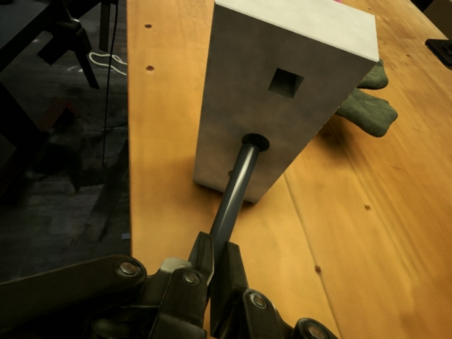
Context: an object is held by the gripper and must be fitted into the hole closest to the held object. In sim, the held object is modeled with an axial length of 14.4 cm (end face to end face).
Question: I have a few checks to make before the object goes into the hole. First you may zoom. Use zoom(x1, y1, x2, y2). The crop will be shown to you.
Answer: zoom(200, 110, 300, 210)
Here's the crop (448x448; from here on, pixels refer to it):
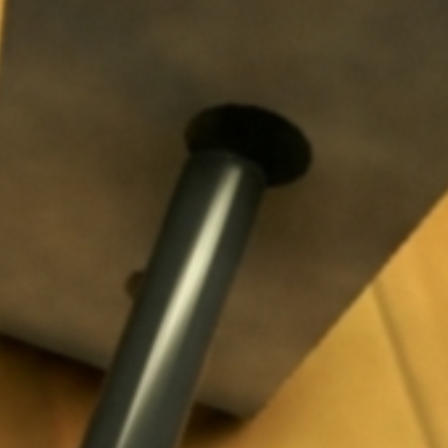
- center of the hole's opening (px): (247, 147)
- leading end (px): (229, 163)
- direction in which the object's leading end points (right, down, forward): [0.33, -0.90, 0.28]
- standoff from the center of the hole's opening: 3 mm
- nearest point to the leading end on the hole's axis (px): (242, 164)
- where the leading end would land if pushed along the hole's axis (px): (234, 147)
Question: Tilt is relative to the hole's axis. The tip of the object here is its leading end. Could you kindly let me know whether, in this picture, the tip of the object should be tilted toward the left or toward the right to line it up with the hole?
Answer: The tip should be tilted toward the left.
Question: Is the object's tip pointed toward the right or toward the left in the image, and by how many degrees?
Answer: Toward the right, 2.8°
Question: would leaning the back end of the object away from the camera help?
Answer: no
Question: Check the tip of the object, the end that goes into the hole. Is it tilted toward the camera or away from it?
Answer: Toward the camera
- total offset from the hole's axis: 2 mm
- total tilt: 14.0 deg
